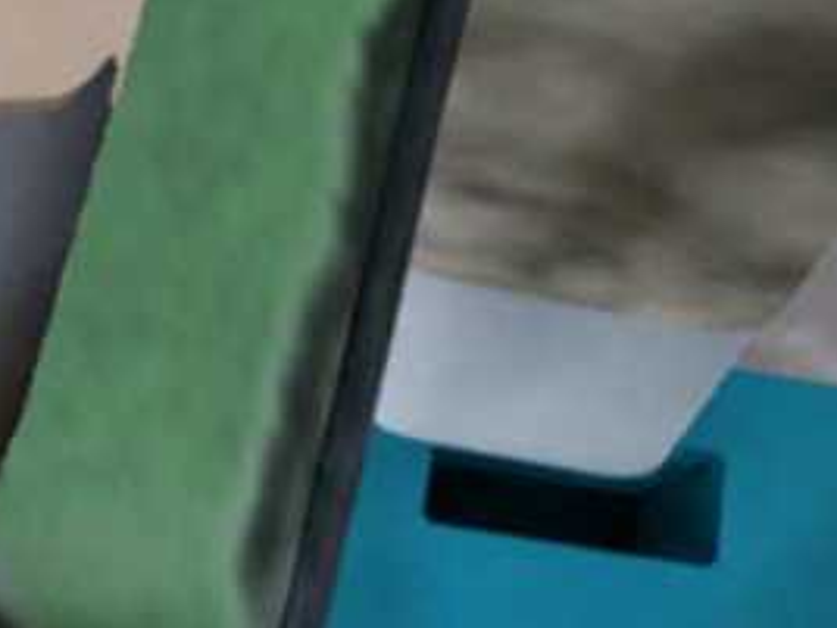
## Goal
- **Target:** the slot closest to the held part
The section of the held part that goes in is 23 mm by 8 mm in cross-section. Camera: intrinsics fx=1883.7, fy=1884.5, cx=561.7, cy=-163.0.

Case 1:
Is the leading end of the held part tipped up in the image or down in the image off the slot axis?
down
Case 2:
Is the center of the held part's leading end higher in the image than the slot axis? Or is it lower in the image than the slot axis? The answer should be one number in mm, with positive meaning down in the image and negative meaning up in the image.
-5.5
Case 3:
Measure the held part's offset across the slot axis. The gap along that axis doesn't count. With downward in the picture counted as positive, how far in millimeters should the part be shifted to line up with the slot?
+5.5 mm
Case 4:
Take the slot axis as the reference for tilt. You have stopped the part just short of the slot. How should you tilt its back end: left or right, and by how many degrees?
Right, 3°
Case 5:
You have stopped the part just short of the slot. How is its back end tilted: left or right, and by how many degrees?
Left, 3°
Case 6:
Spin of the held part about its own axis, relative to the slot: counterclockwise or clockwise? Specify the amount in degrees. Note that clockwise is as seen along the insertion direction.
clockwise, 2°
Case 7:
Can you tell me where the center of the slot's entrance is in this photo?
x=577, y=486
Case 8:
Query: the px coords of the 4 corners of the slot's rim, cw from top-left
x=439, y=404, x=727, y=452, x=716, y=569, x=420, y=521
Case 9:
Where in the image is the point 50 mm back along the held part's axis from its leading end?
x=602, y=180
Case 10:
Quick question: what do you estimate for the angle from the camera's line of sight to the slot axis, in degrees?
12°
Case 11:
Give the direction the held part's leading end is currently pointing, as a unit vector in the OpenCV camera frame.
[-0.12, 0.51, 0.85]
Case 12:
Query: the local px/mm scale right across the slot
12.3
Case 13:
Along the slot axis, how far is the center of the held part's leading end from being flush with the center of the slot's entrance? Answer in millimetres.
Unclear from nearly end-on: probably 0 to 15 mm. A look from the side would settle it.
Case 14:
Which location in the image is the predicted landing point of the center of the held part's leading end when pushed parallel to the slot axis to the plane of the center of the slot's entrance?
x=507, y=413
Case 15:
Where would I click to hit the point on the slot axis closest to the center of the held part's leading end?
x=585, y=481
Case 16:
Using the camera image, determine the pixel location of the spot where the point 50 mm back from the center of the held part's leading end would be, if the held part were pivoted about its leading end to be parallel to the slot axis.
x=648, y=275
